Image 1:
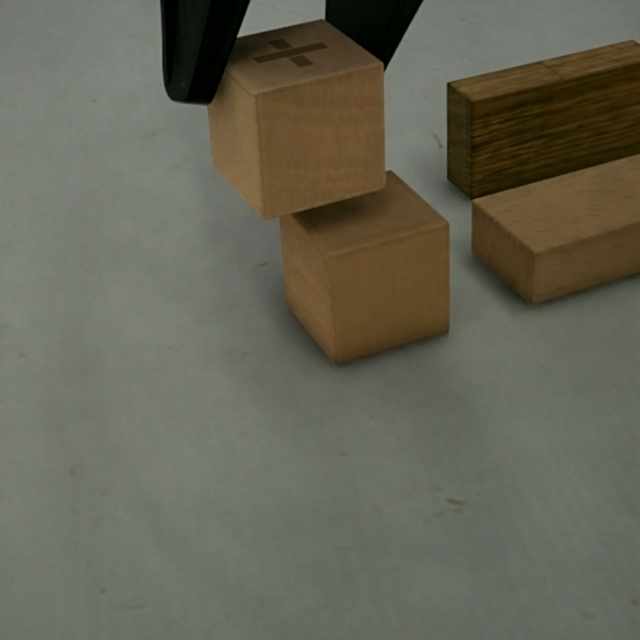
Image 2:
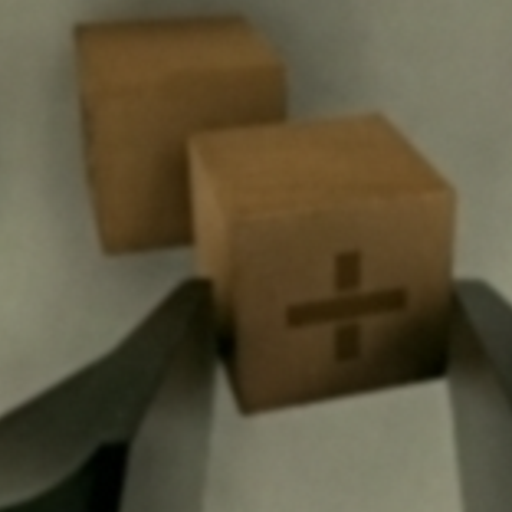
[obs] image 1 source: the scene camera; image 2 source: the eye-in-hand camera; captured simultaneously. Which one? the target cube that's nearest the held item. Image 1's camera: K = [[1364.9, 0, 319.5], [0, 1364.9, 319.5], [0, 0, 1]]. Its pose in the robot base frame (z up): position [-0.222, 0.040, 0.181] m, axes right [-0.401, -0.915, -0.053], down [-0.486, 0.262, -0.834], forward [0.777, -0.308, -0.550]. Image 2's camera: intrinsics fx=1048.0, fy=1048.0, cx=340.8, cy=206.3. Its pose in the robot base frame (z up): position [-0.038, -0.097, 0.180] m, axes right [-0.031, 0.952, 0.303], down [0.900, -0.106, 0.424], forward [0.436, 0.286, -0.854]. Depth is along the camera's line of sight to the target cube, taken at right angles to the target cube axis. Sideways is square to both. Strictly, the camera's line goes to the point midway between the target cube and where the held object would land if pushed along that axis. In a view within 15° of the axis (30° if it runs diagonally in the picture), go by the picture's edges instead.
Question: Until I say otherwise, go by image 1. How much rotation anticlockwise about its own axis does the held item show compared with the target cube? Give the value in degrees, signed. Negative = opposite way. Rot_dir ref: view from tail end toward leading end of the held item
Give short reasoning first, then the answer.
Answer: Across its leading end, its midline runs from (236, 194) to (357, 162)
Matched to the target cube, that would run from (235, 193) to (358, 163)
So it's rolled about 2° anticlockwise
Answer: 2

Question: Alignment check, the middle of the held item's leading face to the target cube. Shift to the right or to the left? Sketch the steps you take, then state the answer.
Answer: Leading end at (297, 178), target cube at (361, 209)
Gap along the axis ≈ 8.7 mm
Pushed straight on, it lands at (300, 212)
Its miss has a component of 61.6 px to the left
Scale that way ≈ 4.38 px/mm
Offset = 61.6 / 4.38 = 14.1 mm
Answer: right

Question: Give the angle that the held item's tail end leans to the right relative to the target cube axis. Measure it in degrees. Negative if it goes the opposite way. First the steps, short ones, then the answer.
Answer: Leading end at (297, 178)
30 mm back along its center line: (290, 52)
If it were straight, that would be at (289, 52)
The difference has a component of 1.5 px to the right
At about 4.7 px/mm, that's 1.5 / 4.7 = 0.3 mm
Its tail end leans asin(0.3 / 30) = 1° that way, so its leading end points to the left
Answer: 1
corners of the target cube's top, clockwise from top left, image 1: (275, 197), (392, 167), (452, 221), (328, 255)
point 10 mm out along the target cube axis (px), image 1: (360, 169)
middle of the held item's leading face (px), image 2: (289, 210)
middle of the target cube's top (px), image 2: (194, 163)
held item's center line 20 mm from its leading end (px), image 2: (326, 271)
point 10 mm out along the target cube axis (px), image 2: (207, 189)
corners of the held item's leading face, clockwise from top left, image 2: (186, 131), (382, 109), (379, 279), (199, 307)
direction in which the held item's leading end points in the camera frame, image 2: [-0.30, -0.42, 0.86]
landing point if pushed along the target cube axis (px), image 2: (275, 187)

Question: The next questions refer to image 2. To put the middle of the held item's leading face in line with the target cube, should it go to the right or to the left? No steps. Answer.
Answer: left
